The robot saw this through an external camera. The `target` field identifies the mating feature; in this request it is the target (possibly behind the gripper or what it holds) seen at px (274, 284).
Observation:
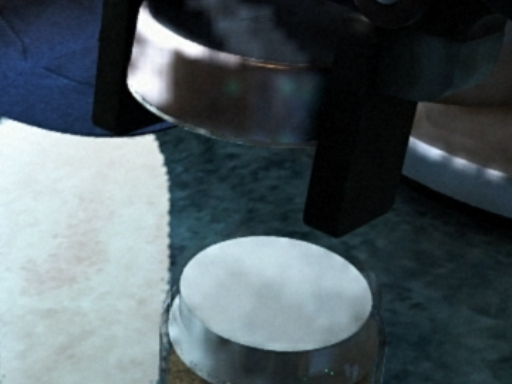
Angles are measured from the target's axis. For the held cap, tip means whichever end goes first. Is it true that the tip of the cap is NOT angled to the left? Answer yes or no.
no
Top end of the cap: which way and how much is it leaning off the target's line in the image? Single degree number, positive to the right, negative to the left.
6.7°
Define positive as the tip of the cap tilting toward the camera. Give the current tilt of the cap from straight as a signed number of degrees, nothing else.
3.5
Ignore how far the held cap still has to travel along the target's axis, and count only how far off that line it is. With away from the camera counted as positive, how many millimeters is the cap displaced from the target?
6.0 mm
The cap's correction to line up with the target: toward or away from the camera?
Toward
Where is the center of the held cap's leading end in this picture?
(247, 94)
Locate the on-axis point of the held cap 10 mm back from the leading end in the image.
(256, 43)
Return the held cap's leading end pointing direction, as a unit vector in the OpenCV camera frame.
[-0.10, 0.91, 0.41]
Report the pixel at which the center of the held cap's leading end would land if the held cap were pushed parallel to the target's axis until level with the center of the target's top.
(238, 263)
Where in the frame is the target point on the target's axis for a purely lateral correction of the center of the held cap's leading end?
(287, 111)
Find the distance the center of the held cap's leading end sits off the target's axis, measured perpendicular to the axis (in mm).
9.4
